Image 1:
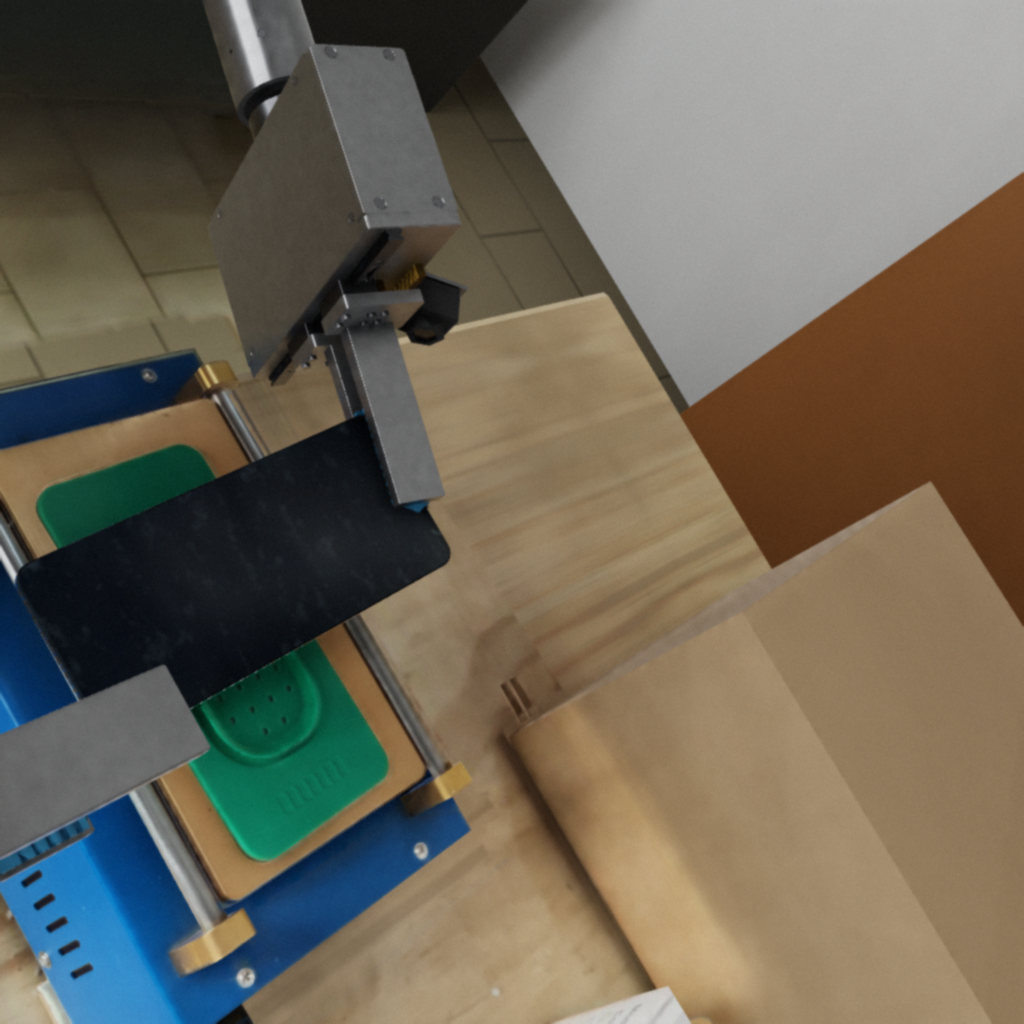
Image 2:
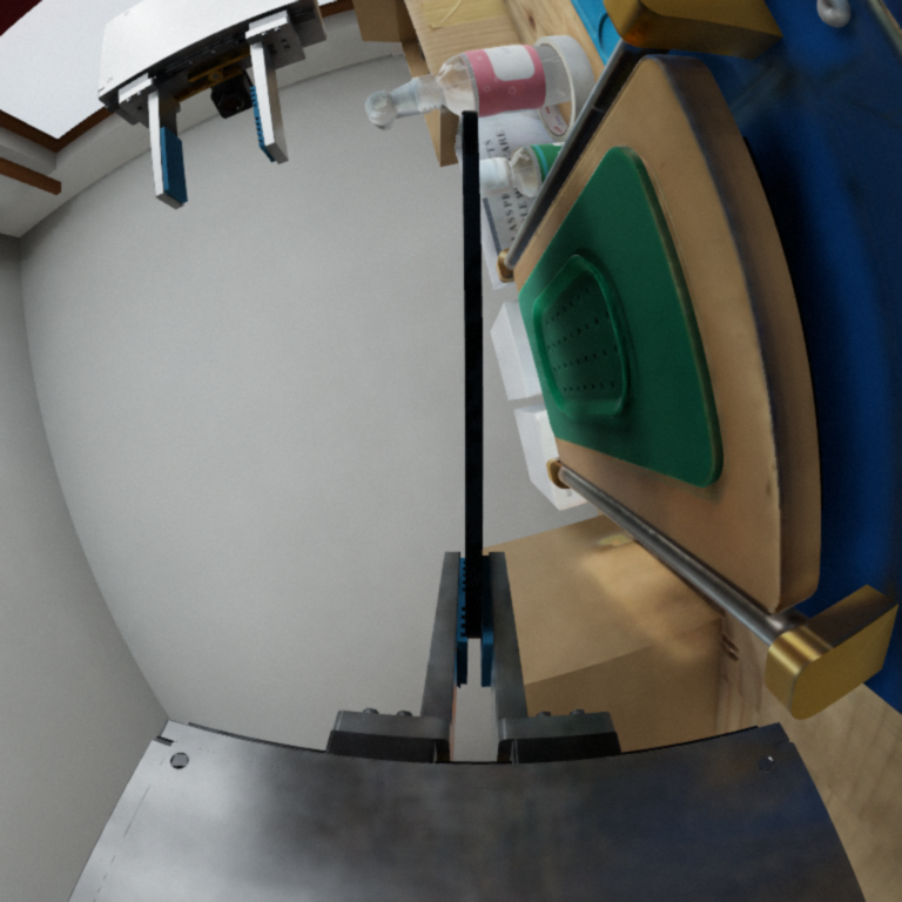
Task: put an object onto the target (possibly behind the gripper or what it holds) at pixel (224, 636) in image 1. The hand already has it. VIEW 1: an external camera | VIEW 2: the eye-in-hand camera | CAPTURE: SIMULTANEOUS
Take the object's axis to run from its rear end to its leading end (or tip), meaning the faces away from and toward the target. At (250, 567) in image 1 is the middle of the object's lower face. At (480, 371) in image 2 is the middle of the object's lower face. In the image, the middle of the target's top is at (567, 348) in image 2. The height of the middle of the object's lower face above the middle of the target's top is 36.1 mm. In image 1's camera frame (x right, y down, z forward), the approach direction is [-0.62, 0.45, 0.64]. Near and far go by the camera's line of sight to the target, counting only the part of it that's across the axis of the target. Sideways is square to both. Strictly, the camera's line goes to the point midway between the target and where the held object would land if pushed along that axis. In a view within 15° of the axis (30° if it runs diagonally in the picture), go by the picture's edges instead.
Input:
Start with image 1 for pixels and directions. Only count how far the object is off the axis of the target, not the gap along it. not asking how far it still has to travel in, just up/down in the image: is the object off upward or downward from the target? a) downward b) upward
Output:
b
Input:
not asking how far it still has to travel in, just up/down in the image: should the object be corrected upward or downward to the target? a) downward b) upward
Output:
a
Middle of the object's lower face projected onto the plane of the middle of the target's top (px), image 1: (208, 603)
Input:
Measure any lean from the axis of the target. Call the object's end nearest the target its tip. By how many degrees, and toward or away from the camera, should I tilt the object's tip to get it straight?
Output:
14.5 degrees, toward the camera.
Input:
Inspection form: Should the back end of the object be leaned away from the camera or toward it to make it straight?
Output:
The back end should be leaned 14.5° away from the camera.
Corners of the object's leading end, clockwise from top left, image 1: (7, 574), (365, 413), (452, 561), (110, 754)
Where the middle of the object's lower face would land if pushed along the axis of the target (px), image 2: (579, 347)
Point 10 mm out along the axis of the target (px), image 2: (542, 353)
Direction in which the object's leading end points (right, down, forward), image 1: [-0.48, 0.32, 0.82]
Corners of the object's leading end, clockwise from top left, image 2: (477, 101), (480, 647), (478, 562), (476, 198)
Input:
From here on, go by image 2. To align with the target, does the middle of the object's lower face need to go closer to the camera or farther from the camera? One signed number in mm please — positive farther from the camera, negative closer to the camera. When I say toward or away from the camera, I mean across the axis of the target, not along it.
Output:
15.4
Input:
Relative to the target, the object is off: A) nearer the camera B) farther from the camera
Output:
A
